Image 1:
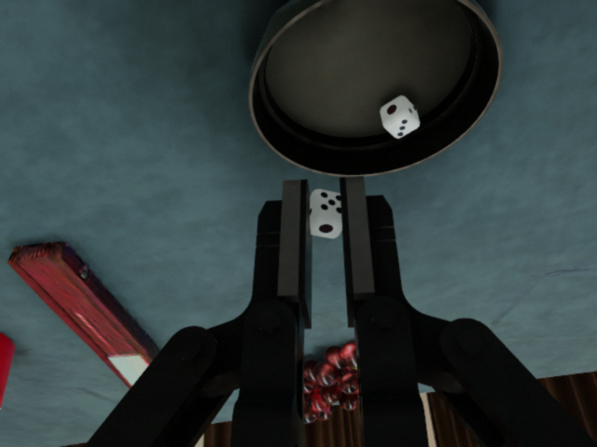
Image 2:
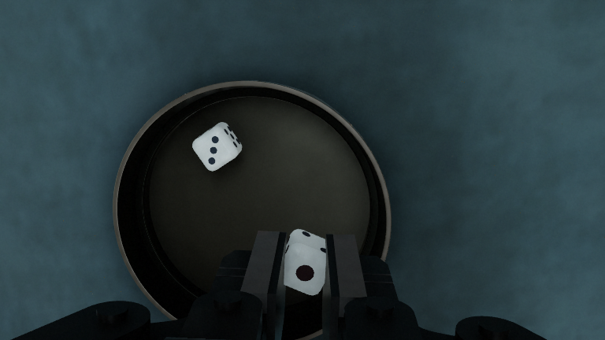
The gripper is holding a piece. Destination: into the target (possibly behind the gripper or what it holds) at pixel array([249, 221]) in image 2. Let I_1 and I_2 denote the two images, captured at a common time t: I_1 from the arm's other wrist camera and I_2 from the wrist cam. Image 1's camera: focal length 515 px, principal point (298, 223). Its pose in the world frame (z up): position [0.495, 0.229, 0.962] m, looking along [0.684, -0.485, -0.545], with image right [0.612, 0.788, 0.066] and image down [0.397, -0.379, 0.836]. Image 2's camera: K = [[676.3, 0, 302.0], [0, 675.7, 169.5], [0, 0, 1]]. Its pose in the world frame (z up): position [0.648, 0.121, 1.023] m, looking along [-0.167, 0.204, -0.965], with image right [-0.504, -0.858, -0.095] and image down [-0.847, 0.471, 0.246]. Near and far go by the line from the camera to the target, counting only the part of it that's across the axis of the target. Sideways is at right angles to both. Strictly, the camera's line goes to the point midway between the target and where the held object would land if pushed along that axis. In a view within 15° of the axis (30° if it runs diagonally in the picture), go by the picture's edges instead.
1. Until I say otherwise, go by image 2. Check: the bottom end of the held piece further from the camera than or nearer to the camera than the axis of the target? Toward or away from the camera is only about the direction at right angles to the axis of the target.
nearer
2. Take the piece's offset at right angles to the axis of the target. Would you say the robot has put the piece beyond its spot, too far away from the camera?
No
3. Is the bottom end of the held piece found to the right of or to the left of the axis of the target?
right
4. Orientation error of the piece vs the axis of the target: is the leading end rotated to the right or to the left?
left
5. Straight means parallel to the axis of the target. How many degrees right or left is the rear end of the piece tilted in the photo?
6° right.
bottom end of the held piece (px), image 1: (325, 199)
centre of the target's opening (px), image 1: (373, 99)
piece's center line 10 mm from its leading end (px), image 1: (325, 225)
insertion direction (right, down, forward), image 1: [-0.07, -0.84, 0.55]
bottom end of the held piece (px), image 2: (305, 251)
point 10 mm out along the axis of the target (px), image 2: (243, 233)
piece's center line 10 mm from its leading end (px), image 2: (305, 270)
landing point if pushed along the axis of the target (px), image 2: (316, 208)
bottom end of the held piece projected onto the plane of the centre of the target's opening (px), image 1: (315, 118)
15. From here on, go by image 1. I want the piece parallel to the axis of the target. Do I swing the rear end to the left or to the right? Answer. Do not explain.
right
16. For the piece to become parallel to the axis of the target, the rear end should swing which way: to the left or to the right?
right
